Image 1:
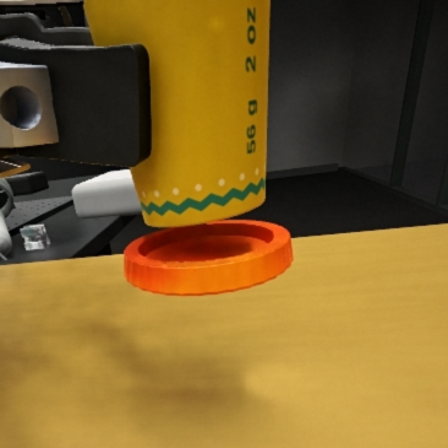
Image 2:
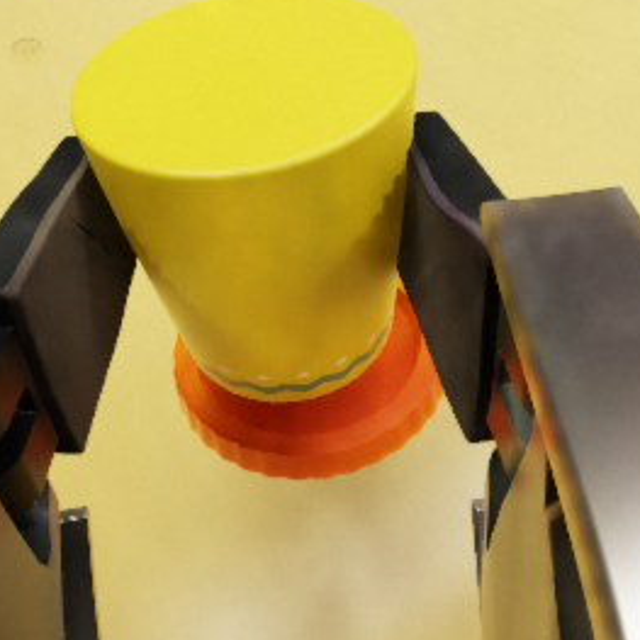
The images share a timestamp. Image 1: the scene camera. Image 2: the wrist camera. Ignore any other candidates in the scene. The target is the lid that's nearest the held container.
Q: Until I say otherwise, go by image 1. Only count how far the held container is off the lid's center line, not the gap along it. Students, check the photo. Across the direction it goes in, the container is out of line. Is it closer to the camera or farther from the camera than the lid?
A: Farther
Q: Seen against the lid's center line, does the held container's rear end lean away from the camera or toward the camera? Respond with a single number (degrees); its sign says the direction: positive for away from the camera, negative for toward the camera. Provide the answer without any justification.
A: 0
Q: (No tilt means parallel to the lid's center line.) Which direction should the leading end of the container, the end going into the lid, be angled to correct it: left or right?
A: left
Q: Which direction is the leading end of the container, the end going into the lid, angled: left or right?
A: right
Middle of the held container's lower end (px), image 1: (203, 210)
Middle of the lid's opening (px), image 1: (204, 239)
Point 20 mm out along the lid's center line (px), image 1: (199, 164)
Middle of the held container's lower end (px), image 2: (287, 314)
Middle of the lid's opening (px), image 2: (306, 337)
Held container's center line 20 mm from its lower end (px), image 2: (271, 232)
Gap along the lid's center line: 8 mm
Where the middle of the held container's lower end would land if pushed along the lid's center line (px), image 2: (294, 342)
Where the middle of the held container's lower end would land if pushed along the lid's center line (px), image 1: (205, 237)
